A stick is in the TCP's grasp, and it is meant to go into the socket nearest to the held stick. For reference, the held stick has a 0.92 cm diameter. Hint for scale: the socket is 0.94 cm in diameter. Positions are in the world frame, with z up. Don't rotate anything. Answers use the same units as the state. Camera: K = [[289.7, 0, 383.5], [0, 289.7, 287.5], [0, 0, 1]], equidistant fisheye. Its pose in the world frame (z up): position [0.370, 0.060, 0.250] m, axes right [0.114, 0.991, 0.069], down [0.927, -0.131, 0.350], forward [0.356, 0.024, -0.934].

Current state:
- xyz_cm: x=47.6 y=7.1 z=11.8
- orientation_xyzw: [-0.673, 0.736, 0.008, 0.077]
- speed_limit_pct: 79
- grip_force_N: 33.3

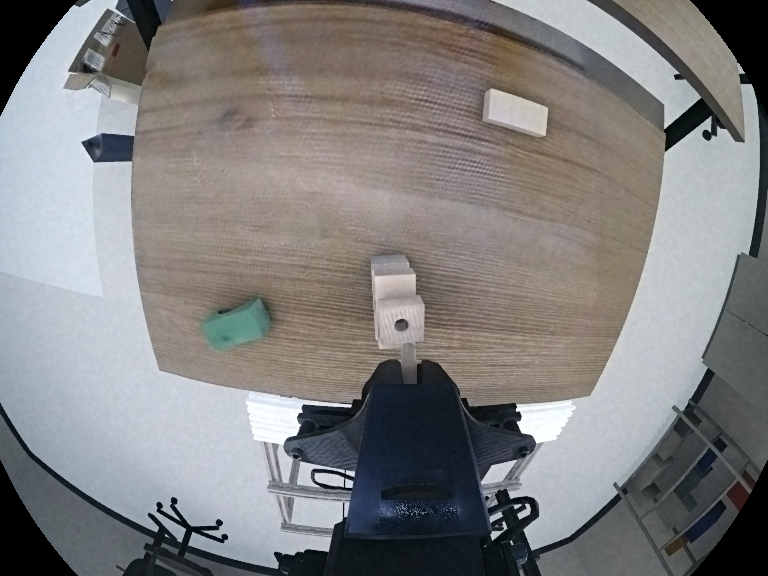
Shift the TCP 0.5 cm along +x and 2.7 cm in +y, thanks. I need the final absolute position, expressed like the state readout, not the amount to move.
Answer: x=48.1 y=9.8 z=11.8
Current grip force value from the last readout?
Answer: 33.3 N
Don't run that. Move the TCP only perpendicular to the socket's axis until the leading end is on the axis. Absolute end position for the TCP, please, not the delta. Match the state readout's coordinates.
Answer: x=46.7 y=6.9 z=11.8
